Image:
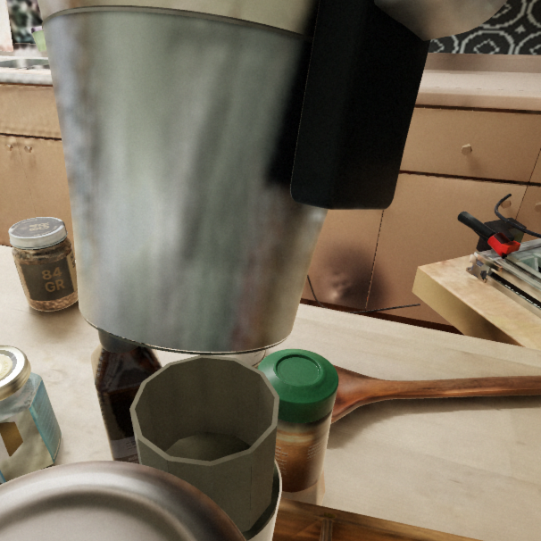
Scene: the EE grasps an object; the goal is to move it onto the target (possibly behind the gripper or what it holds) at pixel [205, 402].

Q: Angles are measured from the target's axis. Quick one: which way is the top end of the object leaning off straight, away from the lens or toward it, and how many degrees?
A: Away from the lens, 16°
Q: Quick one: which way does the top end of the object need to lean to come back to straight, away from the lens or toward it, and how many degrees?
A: Toward the lens, 16°
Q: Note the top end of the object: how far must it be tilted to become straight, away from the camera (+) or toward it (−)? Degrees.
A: -16°
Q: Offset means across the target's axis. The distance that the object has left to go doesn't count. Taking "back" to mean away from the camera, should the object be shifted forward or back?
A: back
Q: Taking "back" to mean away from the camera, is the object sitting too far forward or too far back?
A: too far forward
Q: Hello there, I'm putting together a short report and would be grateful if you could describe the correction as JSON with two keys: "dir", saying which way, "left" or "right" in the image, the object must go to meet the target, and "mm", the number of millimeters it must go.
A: {"dir": "right", "mm": 3.1}
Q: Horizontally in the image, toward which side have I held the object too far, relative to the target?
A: The left.
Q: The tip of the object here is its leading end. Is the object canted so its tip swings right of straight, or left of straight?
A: Left
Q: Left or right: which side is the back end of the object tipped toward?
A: Right
